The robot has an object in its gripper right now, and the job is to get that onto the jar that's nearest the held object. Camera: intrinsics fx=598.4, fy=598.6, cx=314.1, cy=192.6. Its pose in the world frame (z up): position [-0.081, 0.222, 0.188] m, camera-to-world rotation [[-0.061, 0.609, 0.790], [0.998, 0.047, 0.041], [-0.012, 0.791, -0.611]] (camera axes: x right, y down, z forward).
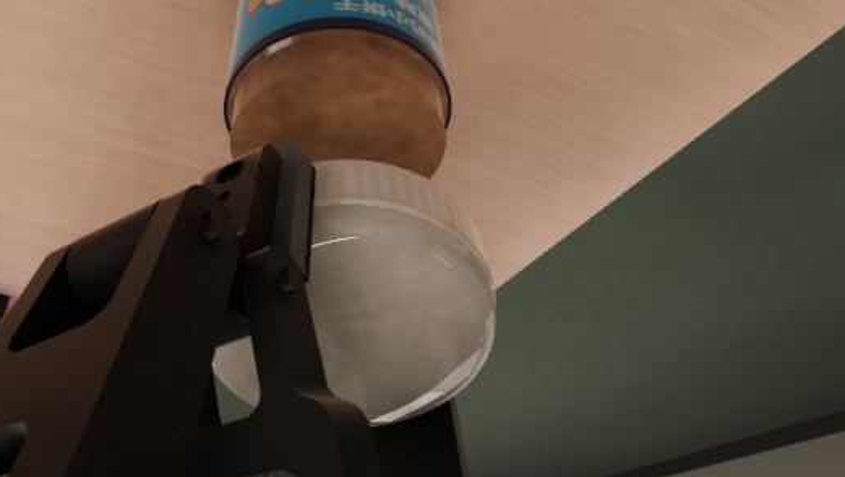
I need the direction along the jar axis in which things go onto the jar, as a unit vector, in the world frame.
[0.00, 0.00, -1.00]
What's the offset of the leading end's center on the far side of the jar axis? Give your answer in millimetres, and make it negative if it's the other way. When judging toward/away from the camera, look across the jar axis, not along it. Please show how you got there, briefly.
Leading end at (343, 273), jar at (337, 151)
Gap along the axis ≈ 37.6 mm
Pushed straight on, it lands at (341, 161)
Its miss has a component of 10.1 px to the far side
Scale that way ≈ 2.26 px/mm
Offset = 10.1 / 2.26 = 4.5 mm
=> 4.5
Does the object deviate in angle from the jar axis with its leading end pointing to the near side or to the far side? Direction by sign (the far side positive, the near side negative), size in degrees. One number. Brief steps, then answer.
If it were straight, the object would be seen about 60° from end-on
It's seen about 44° from end-on
Its back end leans 60 - 44 = 16° to the near side, so its leading end points to the far side
=> 16
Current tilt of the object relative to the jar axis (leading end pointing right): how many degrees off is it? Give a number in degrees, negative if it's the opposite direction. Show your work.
Leading end at (343, 273)
20 mm back along its center line: (345, 333)
If it were straight, that would be at (345, 347)
The difference has a component of 0.4 px right
At about 4.3 px/mm, that's 0.4 / 4.3 = 0.1 mm
Its back end leans asin(0.1 / 20) = 0° that way
=> 0
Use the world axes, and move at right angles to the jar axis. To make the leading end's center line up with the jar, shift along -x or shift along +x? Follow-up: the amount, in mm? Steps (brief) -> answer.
Move right ≈ -1.2 mm, along [-0.11, 0.99, 0.00]
Move to the far side ≈ -4.5 mm, along [0.99, 0.11, 0.00]
x: -1.2 × -0.11 + -4.5 × 0.99 = -4.3 mm
=> -x, 4.3 mm
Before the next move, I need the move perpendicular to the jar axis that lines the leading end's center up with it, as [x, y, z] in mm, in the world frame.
[-4.3, -1.6, 0.0]
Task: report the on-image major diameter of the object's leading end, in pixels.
275 px
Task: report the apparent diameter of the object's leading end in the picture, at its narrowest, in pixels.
202 px
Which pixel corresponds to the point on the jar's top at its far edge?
(338, 214)
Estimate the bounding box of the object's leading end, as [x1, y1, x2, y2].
[207, 158, 481, 361]
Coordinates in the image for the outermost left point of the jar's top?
(229, 154)
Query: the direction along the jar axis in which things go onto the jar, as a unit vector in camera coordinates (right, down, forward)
[0.01, -0.79, 0.61]
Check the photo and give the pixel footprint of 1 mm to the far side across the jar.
2.3
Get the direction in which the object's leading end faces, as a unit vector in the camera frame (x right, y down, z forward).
[0.02, -0.59, 0.81]
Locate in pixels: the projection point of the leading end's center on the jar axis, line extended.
(338, 264)
